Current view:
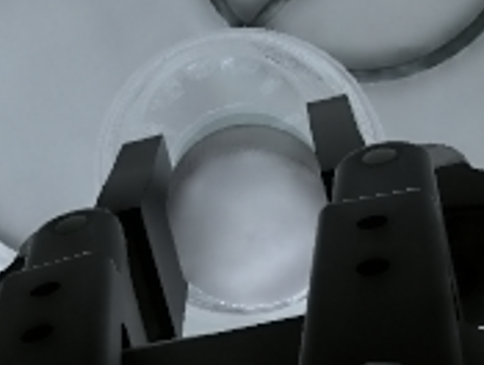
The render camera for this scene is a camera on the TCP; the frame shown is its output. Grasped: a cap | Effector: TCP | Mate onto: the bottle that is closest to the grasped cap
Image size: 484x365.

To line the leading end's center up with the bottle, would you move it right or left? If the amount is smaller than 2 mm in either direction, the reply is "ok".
ok

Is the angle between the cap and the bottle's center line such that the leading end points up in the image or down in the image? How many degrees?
17° up

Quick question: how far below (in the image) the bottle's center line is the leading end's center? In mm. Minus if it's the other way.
0

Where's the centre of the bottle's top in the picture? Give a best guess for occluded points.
(248, 193)

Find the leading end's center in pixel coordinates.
(250, 202)

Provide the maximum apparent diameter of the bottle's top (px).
163

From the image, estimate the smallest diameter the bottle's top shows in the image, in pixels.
158

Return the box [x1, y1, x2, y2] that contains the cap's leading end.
[167, 124, 333, 277]

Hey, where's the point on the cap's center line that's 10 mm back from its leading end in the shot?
(251, 229)

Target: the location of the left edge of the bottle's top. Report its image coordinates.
(167, 193)

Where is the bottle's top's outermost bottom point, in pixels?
(248, 275)

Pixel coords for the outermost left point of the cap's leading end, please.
(166, 201)

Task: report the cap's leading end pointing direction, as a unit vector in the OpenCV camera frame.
[0.03, -0.27, 0.96]

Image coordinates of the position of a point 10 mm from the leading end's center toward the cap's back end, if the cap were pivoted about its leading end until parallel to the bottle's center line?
(253, 210)

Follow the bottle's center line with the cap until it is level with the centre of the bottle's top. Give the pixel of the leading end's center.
(247, 195)
